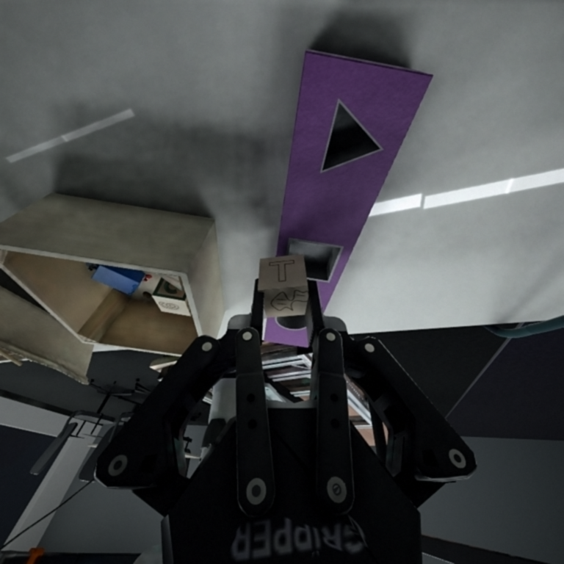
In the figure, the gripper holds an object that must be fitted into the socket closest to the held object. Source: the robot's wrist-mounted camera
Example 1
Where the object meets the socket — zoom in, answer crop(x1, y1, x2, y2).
crop(180, 150, 380, 350)
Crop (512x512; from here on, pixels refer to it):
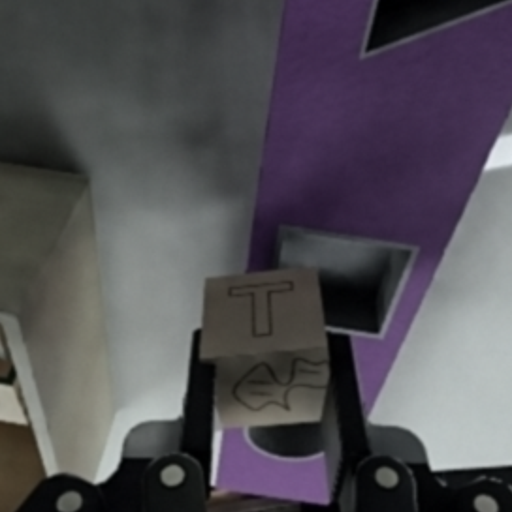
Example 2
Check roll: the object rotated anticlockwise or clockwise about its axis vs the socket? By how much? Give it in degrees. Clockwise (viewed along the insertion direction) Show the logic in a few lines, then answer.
Across its leading end, its midline runs from (214, 315) to (320, 305)
Matched to the socket, that would run from (214, 305) to (319, 314)
So it's rolled about 15° anticlockwise
Final answer: Anticlockwise, 15°
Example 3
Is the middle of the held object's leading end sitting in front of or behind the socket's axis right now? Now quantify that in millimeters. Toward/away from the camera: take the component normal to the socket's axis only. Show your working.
Leading end at (267, 310), socket at (335, 286)
Gap along the axis ≈ 10.9 mm
Pushed straight in, it lands at (270, 284)
Its miss has a component of 1.8 px away from the viewer
Scale that way ≈ 2.54 px/mm
Offset = 1.8 / 2.54 = 0.7 mm
Final answer: Behind, 0.7 mm
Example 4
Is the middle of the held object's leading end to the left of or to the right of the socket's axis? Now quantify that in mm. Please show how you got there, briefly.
Leading end at (267, 310), socket at (335, 286)
Gap along the axis ≈ 10.9 mm
Pushed straight in, it lands at (270, 284)
Its miss has a component of 65.2 px to the left
Scale that way ≈ 3.4 px/mm
Offset = 65.2 / 3.4 = 19.2 mm
Final answer: Left, 19.2 mm
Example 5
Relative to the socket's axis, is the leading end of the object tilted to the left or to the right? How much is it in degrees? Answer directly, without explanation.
Left, 6°
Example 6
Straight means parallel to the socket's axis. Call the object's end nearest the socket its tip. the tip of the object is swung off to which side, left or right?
left
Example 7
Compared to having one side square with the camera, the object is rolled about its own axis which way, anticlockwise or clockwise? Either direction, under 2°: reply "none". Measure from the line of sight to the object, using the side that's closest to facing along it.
Anticlockwise
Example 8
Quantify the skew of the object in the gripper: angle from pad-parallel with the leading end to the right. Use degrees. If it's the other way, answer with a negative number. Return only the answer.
0
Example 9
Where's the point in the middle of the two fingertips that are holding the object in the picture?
(269, 354)
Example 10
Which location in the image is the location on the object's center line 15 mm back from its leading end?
(268, 349)
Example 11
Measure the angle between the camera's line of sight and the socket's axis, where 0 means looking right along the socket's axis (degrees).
42°
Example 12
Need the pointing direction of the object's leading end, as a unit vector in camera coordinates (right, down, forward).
[-0.01, -0.72, 0.69]
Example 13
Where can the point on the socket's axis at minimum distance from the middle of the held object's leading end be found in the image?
(335, 312)
